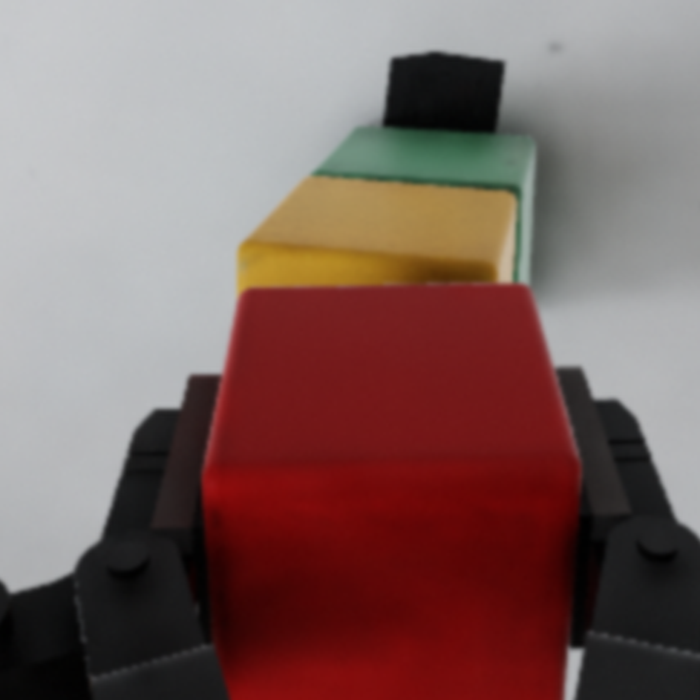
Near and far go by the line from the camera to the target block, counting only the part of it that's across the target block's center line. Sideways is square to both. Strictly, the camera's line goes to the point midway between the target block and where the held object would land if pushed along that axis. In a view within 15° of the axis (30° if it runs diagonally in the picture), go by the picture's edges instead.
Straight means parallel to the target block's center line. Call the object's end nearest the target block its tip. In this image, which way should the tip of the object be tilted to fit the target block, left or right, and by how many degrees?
Right, 14.0 degrees
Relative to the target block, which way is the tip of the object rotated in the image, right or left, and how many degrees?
Left, 14.0 degrees
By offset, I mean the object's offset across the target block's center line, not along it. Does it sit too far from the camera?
No.
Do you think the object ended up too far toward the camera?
Yes
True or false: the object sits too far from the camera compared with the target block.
False
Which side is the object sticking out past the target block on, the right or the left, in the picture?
right
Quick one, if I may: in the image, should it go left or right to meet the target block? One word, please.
left
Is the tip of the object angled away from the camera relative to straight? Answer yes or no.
no
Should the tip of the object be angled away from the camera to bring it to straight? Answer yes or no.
yes
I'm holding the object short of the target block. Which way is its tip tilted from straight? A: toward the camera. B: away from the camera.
A
